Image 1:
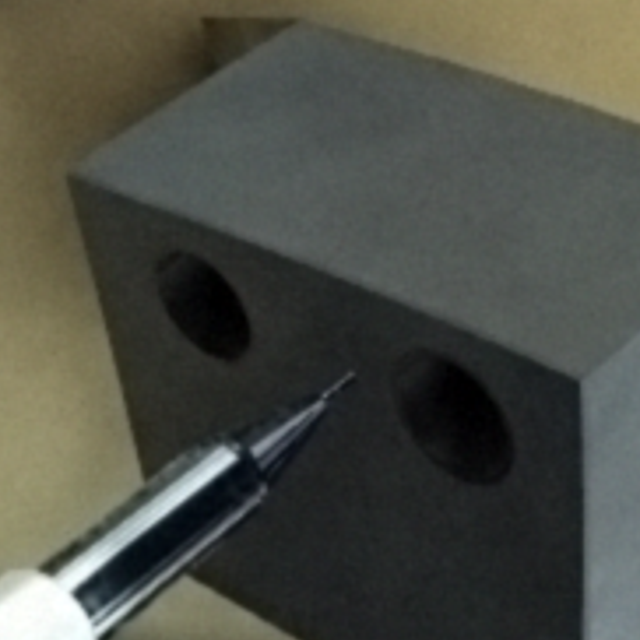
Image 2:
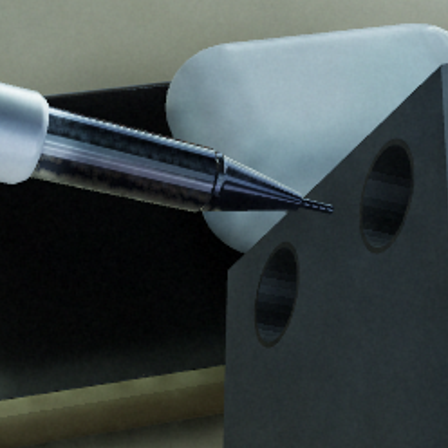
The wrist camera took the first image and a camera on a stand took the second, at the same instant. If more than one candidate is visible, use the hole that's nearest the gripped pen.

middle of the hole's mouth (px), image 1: (451, 417)
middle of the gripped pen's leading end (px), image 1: (350, 377)
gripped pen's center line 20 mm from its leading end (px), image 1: (188, 510)
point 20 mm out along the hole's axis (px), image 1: (288, 553)
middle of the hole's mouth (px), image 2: (386, 195)
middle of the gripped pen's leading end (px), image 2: (331, 209)
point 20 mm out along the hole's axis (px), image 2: (214, 158)
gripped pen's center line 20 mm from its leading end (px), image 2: (164, 170)
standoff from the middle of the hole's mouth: 2.4 mm
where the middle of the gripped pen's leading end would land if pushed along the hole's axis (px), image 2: (350, 213)
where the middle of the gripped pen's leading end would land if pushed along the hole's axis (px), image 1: (369, 363)
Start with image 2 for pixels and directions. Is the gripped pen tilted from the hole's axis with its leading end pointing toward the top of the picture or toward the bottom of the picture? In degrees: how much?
down, 1.3°
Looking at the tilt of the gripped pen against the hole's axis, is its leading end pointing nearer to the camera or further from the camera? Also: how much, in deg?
further, 1.1°
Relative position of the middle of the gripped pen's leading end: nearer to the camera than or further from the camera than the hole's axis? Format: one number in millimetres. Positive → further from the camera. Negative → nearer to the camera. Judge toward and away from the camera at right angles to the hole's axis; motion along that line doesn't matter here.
8.1
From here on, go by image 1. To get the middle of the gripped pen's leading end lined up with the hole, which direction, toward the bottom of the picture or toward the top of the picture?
down
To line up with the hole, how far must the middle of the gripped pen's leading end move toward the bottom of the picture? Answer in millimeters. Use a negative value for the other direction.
7.4
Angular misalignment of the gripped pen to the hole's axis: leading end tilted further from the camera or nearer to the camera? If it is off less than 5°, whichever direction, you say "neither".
neither
